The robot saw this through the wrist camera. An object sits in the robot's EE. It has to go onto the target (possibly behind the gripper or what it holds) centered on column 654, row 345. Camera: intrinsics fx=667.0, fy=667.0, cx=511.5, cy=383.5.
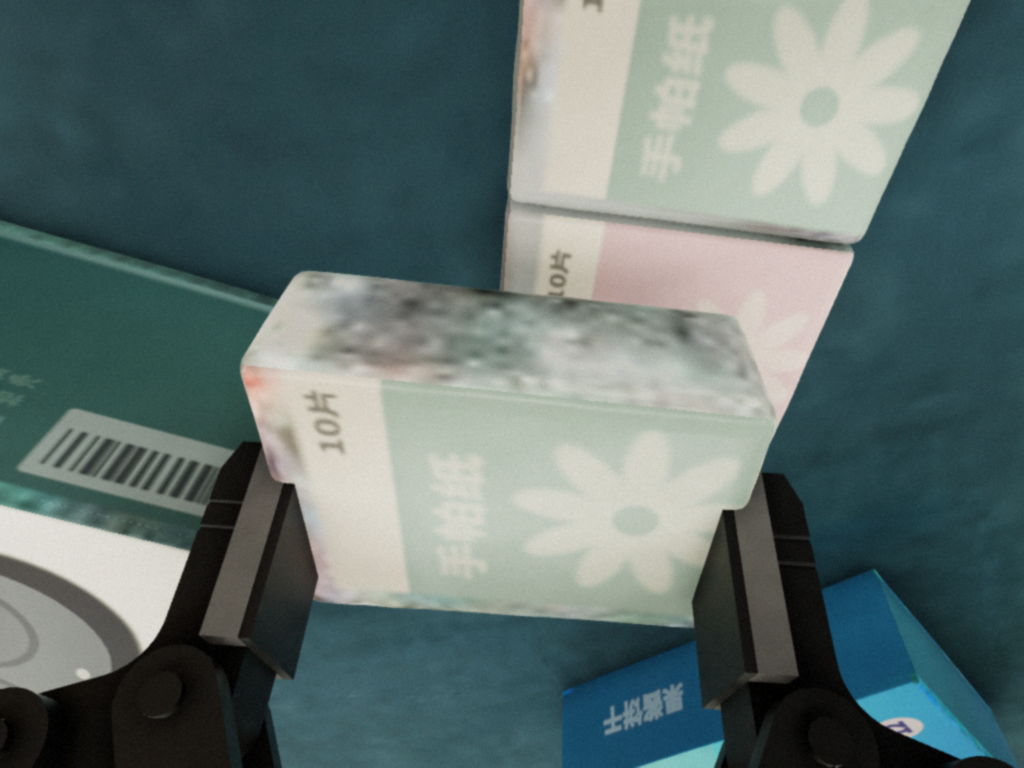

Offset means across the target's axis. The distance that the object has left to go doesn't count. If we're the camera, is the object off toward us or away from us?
toward us

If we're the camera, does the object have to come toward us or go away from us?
away from us

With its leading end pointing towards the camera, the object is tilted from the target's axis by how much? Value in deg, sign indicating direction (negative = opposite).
+1

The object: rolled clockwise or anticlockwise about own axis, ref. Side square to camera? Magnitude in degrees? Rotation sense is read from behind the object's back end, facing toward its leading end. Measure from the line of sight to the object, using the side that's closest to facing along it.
Anticlockwise, 2°

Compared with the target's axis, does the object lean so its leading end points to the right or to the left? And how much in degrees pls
0°

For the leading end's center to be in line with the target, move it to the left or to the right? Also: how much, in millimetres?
Right, 28.5 mm

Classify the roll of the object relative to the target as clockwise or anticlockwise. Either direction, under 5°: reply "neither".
neither
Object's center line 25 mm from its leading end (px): (506, 509)
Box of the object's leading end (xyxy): [301, 269, 726, 508]
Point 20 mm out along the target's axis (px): (666, 401)
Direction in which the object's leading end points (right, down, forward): [0.06, -0.62, 0.78]
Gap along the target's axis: 29.7 mm
